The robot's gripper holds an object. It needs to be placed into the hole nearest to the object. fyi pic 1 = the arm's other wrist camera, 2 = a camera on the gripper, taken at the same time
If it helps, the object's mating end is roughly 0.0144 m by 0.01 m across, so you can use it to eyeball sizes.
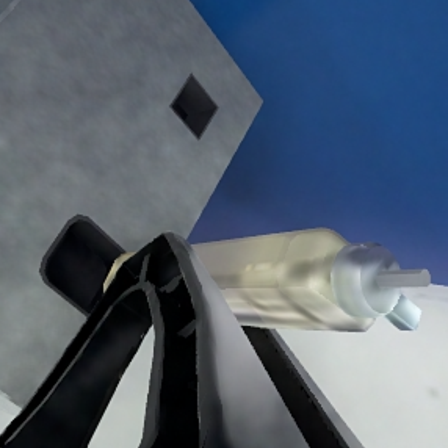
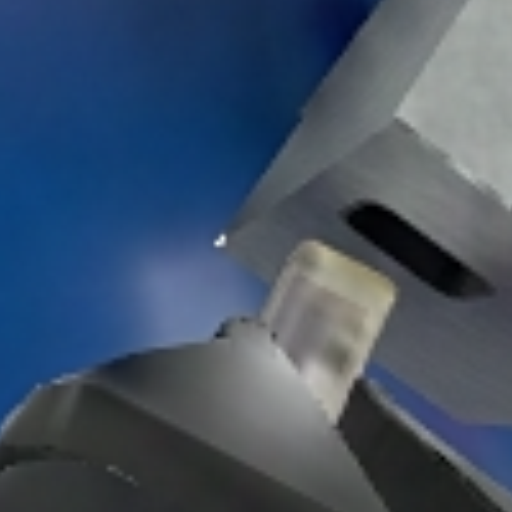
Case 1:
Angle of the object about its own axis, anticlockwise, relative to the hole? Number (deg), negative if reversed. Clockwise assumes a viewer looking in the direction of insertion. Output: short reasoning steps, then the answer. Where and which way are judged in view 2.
Across its leading end, its midline runs from [299, 237] to [395, 287]
Matched to the hole, that would run from [301, 236] to [393, 288]
So it's rolled about 7° anticlockwise
Final answer: 7
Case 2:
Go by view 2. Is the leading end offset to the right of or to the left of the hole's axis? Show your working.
Leading end at [347, 262], hole at [414, 252]
Gap along the axis ≈ 6.4 mm
Pushed straight in, it lands at [372, 222]
Its miss has a component of 51.0 px to the left
Scale that way ≈ 7.61 px/mm
Offset = 51.0 / 7.61 = 6.7 mm
Final answer: Left
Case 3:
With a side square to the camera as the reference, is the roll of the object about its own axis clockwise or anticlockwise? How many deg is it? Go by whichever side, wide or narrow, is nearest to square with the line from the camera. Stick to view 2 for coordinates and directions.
Clockwise, 7°
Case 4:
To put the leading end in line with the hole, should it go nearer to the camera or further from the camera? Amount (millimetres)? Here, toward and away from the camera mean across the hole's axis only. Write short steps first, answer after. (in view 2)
View 2: leading end at [347, 262], hole at [414, 252]
View 1: leading end at [133, 288], hole at [92, 270]
Let g be the gap along the axis, d the offset away from view 2's camera, and s the offset to the right in view 2
s ≈ -6.7 mm
In view 2 it looks 5.6 mm out along the axis: 0.95 g + 0.32 d + 0.01 s = 5.6
In view 1 it looks 3.4 mm across the axis (down is positive): -0.93 d - 0.36 s = 3.4
Solving: g = 6.3 mm, d = -1.1 mm
Final answer: Further, 1.1 mm
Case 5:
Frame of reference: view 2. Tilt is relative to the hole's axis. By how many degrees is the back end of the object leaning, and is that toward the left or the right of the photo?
7°, toward the right.
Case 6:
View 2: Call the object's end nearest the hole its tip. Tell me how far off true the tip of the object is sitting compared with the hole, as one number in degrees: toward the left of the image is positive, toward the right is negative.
7°
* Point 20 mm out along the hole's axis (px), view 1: [153, 272]
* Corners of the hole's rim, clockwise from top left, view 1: [78, 212], [139, 268], [105, 327], [37, 273]
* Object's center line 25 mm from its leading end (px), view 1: [209, 285]
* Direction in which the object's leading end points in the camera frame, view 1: [-0.59, 0.10, 0.80]
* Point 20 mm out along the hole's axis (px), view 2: [335, 385]
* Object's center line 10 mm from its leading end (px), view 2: [314, 333]
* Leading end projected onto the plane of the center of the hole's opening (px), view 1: [115, 287]
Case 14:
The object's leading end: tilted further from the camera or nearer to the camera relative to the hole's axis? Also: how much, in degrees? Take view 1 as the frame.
Further, 6°
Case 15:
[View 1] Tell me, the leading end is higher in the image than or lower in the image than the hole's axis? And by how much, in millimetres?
Lower, 3.3 mm
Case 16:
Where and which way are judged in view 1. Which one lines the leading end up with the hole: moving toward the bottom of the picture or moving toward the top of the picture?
Up
